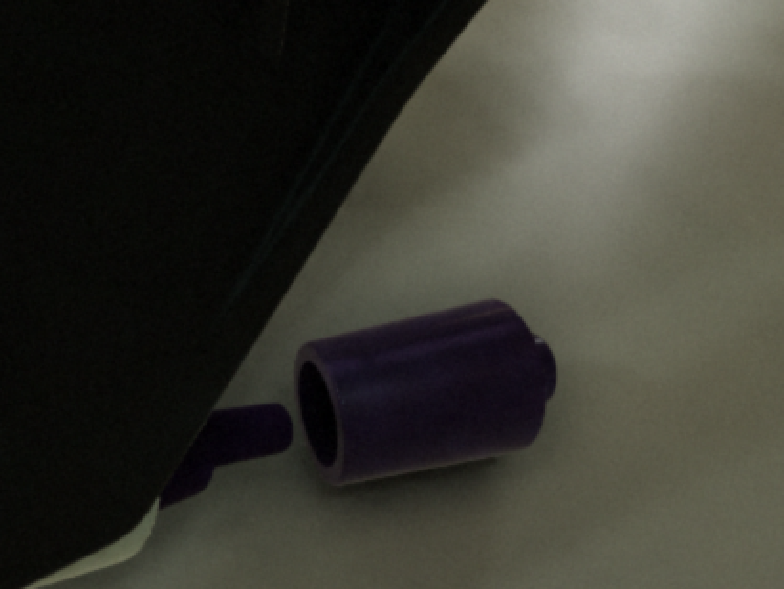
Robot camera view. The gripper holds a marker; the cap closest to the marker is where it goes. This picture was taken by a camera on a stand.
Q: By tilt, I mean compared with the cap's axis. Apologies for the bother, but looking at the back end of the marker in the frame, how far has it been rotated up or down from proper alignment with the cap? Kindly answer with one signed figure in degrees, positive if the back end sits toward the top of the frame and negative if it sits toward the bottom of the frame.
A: +2°

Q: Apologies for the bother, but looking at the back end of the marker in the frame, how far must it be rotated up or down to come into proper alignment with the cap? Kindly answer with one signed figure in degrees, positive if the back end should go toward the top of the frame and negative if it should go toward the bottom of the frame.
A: -2°

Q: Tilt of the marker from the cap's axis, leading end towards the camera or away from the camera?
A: away

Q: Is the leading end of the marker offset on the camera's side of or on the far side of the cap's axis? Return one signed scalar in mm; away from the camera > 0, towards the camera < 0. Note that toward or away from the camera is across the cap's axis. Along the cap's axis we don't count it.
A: -2.5

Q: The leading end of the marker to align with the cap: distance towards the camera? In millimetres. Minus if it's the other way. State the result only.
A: -2.5

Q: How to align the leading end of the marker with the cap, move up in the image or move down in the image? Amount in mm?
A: up, 0.5 mm

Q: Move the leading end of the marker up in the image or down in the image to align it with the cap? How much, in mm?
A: up, 0.5 mm

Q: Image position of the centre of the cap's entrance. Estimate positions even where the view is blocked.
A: (317,414)

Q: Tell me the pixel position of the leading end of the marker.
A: (291,425)

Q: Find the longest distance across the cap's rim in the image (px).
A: 108 px

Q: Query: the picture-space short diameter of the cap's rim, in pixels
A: 32 px

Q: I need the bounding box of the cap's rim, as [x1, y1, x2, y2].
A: [298, 361, 337, 467]

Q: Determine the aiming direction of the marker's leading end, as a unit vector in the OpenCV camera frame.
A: [0.57, -0.09, 0.82]

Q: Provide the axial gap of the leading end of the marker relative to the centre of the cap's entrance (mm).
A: 3.5 mm

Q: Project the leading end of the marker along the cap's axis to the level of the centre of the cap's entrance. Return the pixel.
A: (325,417)

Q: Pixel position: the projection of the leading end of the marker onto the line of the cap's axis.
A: (283,421)

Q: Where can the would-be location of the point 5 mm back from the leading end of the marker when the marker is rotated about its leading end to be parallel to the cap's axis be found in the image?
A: (240,436)
